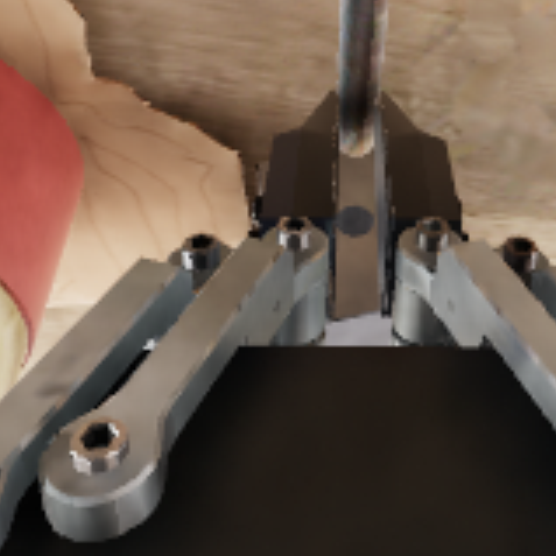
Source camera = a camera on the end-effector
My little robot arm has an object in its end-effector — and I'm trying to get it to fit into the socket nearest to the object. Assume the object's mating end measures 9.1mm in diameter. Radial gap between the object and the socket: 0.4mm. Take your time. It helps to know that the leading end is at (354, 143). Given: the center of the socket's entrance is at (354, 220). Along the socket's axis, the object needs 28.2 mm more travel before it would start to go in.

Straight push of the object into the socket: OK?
No. Swing the object's rear end 8° further from the camera, pivoting on its leading end. Shift the object 1.6 mm to the right and 1.7 mm nearer to the camera. Then push it straight in.
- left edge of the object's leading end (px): (336, 141)
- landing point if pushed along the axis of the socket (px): (349, 215)
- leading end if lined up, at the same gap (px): (361, 149)
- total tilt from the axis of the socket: 8°
